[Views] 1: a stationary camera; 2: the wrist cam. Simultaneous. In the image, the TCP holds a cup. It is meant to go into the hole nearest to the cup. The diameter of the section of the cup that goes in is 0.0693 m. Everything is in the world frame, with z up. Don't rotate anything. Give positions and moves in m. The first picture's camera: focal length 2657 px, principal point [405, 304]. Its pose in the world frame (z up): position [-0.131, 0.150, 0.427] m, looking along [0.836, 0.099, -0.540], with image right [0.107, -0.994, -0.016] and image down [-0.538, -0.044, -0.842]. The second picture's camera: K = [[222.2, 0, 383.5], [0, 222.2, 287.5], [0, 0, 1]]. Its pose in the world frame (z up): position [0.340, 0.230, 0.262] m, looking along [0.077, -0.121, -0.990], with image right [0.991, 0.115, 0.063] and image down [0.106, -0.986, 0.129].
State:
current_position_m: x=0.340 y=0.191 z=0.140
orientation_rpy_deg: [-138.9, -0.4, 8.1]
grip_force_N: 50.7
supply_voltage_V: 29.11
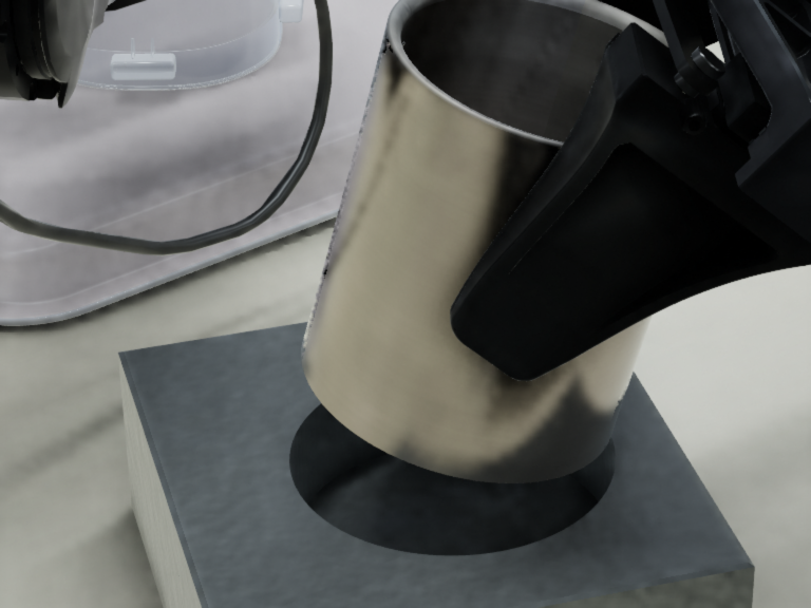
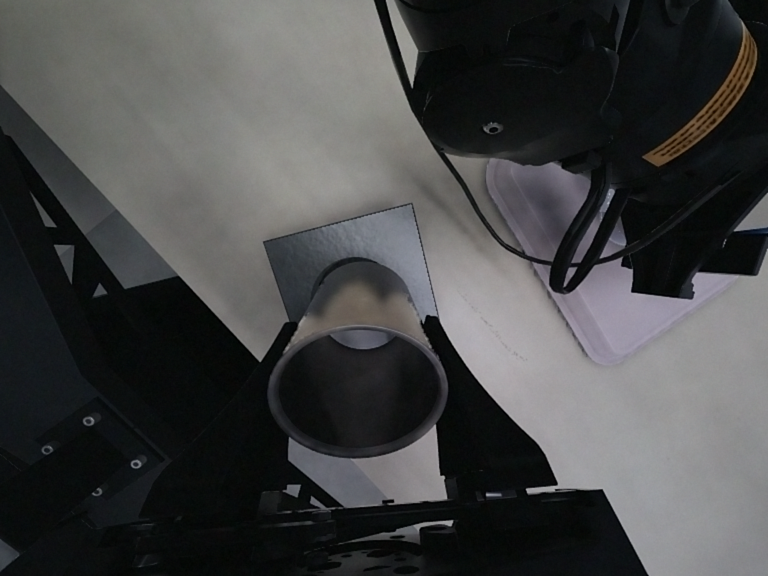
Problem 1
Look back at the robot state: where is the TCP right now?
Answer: x=0.340 y=0.191 z=0.140
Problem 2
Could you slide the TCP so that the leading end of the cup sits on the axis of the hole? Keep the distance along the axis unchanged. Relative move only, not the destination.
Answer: x=-0.007 y=0.001 z=0.000
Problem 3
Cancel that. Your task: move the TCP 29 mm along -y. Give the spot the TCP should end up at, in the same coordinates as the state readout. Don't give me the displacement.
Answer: x=0.340 y=0.162 z=0.140
